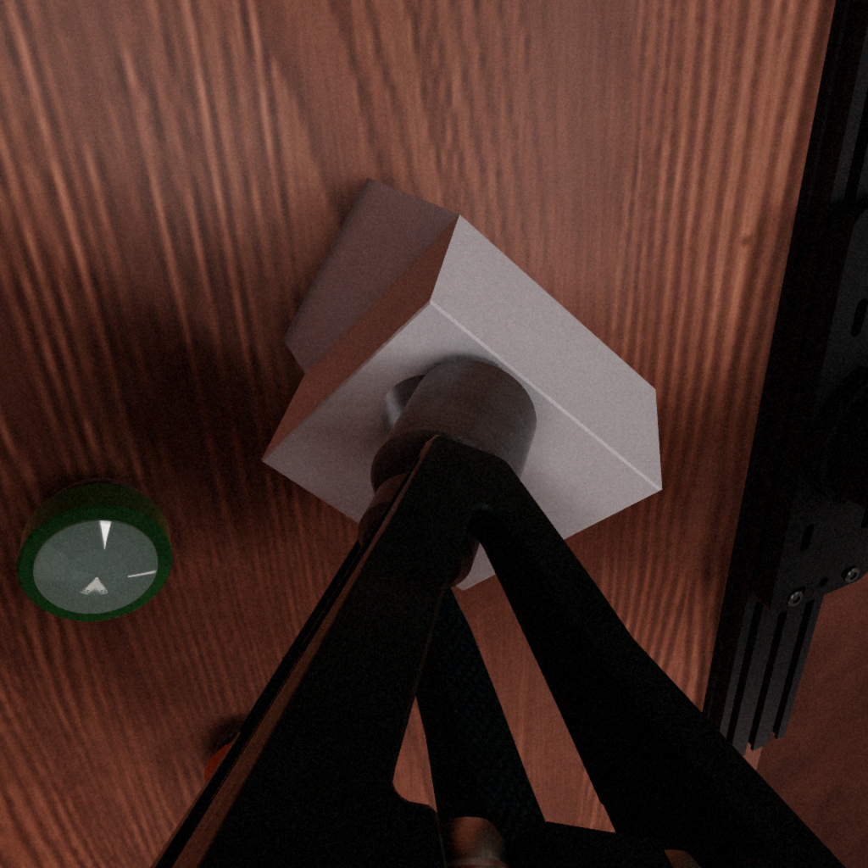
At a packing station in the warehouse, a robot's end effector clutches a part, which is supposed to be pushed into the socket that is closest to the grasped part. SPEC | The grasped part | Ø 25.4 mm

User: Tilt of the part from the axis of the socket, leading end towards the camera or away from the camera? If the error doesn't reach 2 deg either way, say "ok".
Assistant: Away
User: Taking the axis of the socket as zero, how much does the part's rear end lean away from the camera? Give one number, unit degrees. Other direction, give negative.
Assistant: -7
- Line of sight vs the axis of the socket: 44 deg
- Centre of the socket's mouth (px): (440, 422)
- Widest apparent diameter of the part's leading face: 126 px
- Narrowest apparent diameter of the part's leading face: 102 px
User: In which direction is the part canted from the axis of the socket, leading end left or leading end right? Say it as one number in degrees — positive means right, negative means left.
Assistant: 7
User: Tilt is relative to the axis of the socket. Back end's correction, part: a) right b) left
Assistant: a
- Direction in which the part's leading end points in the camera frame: [0.28, -0.55, 0.78]
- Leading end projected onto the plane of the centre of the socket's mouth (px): (478, 395)
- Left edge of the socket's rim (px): (381, 408)
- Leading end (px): (474, 414)
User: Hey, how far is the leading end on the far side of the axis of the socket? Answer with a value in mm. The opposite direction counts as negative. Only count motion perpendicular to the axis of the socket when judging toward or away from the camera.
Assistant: -10
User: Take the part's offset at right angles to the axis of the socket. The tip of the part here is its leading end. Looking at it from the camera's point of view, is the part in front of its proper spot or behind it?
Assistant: front
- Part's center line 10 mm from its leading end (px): (461, 442)
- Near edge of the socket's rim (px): (451, 376)
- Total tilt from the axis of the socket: 10 deg
